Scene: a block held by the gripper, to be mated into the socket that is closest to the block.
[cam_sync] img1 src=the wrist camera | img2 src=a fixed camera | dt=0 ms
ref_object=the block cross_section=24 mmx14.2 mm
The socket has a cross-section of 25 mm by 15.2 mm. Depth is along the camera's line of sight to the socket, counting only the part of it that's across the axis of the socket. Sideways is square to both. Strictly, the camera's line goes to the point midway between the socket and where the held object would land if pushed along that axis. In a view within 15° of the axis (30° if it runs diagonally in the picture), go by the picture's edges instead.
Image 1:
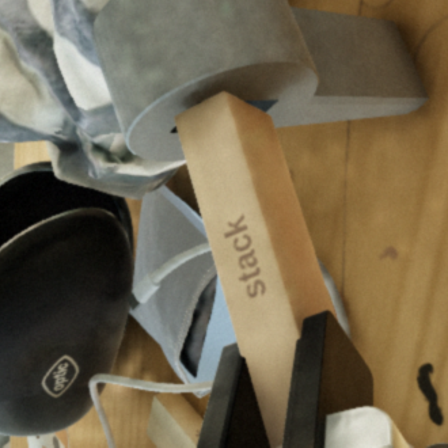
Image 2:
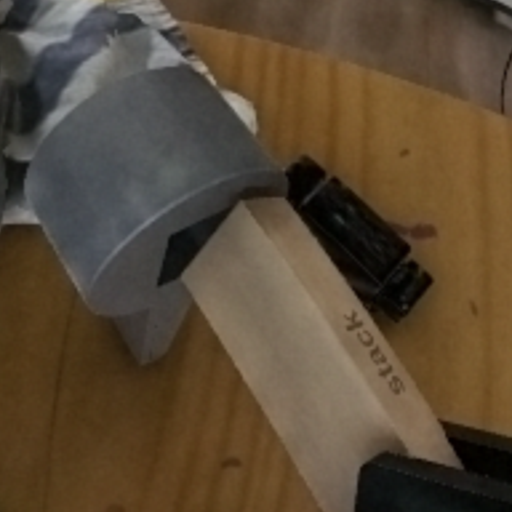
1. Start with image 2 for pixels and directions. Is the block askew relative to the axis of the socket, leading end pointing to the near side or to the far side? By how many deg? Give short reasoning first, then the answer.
If it were straight, the block would be seen about 72° from end-on
It's seen about 68° from end-on
Its tail end leans 72 - 68 = 4° to the near side, so its leading end points to the far side
Final answer: Far side, 4°

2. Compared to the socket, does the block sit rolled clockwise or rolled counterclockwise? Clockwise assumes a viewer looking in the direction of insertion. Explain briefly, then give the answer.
Across its leading end, its midline runs from (201, 271) to (263, 196)
Matched to the socket, that would run from (221, 264) to (242, 202)
So it's rolled about 27° clockwise
Final answer: Clockwise

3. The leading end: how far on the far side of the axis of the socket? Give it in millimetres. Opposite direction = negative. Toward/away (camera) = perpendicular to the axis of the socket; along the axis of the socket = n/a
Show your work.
Image 2: leading end at (230, 236), socket at (192, 249)
Image 1: leading end at (224, 115), socket at (225, 116)
Let g be the gap along the axis, d the offset away from image 2's camera, and s the offset to the right in image 2
s ≈ 8.3 mm
In image 2 it looks 2.1 mm out along the axis: 0.95 g + 0.32 d - 0.01 s = 2.1
In image 1 it looks -0.1 mm across the axis (right is positive): 0.96 d + 0.28 s = -0.1
Solving: g = 3.1 mm, d = -2.5 mm
Final answer: -2.5
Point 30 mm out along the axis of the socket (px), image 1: (266, 225)
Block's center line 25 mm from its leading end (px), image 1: (253, 212)
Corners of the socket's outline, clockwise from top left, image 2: (169, 235), (233, 205), (211, 261), (155, 288)
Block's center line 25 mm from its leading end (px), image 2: (298, 335)
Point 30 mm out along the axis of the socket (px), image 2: (269, 368)
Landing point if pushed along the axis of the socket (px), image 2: (222, 224)
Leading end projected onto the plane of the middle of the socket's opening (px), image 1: (219, 103)

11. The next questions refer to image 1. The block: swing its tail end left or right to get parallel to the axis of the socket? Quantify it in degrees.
Right, 4°

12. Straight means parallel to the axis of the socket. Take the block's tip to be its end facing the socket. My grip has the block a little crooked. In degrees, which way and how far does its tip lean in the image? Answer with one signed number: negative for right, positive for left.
-4°
